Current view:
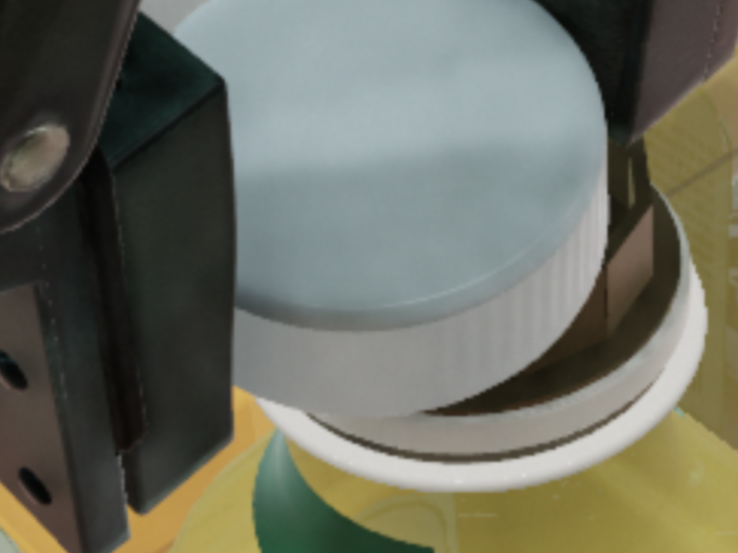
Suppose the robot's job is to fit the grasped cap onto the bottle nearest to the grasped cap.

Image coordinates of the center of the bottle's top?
(455,181)
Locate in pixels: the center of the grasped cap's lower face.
(366,218)
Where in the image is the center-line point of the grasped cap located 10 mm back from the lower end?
(360,143)
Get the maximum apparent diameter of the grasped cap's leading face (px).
474 px
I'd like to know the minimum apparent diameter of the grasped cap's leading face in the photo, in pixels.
378 px
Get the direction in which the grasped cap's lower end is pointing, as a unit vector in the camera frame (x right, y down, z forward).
[0.14, 0.59, 0.80]
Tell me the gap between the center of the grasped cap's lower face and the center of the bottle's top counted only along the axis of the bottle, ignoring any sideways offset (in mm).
4 mm
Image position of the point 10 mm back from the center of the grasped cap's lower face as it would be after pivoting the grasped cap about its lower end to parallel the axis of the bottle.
(355,124)
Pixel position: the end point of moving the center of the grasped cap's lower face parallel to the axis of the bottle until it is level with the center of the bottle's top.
(370,255)
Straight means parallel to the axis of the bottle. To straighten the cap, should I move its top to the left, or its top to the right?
Top to the left
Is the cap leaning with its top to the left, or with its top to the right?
Top to the right
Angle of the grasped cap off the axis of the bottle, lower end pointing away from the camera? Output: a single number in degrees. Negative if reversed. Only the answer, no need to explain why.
12
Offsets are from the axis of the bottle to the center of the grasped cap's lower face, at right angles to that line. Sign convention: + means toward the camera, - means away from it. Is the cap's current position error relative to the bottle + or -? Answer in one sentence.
The error is +.
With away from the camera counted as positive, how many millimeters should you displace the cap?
8 mm
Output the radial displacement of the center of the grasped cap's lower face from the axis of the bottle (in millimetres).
11 mm
